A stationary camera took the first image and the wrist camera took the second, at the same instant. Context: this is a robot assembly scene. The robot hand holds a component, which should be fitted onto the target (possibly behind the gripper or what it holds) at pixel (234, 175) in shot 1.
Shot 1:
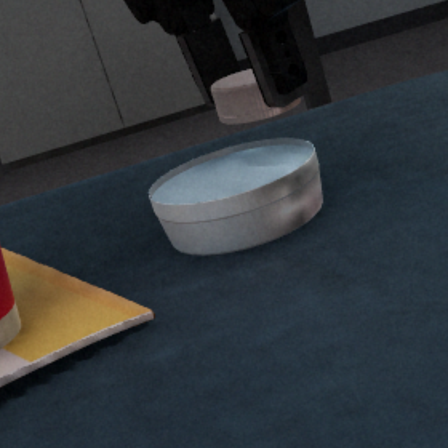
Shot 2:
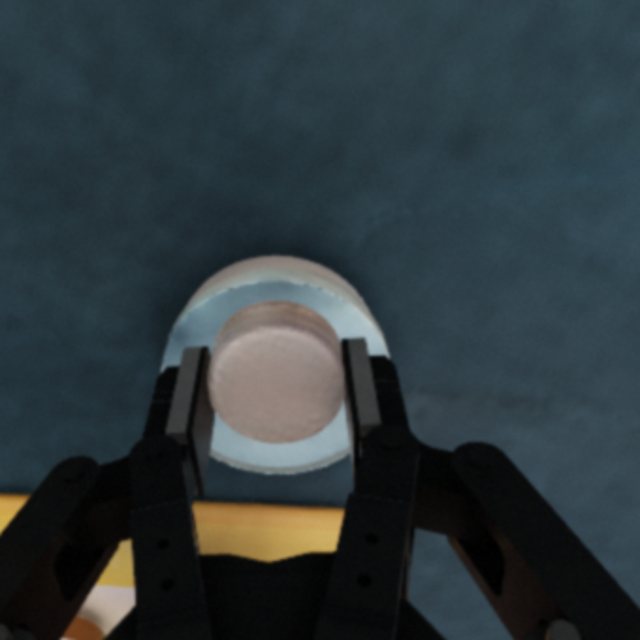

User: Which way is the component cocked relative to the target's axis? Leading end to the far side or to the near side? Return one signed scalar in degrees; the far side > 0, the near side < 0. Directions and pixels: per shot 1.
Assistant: -1
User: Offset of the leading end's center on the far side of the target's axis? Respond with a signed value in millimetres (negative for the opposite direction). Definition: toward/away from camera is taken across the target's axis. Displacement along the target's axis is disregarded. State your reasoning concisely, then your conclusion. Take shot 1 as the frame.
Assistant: Shot 1: leading end at (260, 110), target at (234, 175)
Shot 2: leading end at (277, 357), target at (275, 378)
Let g be the gap along the axis, d the offset away from shot 1's camera, and s the offset to the right in shot 1
s ≈ 20.3 mm
In shot 1 it looks 26.0 mm out along the axis: 0.96 g + 0.29 d - 0.01 s = 26.0
In shot 2 it looks 0.4 mm across the axis (right is positive): -0.86 d + 0.51 s = 0.4
Solving: g = 23.8 mm, d = 11.6 mm
Final answer: 11.6
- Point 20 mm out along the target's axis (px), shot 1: (221, 135)
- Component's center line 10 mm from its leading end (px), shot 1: (254, 90)
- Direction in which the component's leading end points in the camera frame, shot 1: [0.20, 0.92, 0.34]
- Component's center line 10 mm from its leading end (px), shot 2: (276, 375)
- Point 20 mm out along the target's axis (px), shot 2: (274, 413)
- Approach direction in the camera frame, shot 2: [0.07, -0.43, 0.90]
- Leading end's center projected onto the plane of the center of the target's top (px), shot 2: (278, 319)
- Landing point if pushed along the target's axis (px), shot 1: (274, 157)
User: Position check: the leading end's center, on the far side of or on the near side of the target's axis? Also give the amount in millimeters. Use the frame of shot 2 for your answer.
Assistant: 23.3 mm to the near side
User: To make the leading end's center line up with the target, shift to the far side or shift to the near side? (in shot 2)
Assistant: Far side
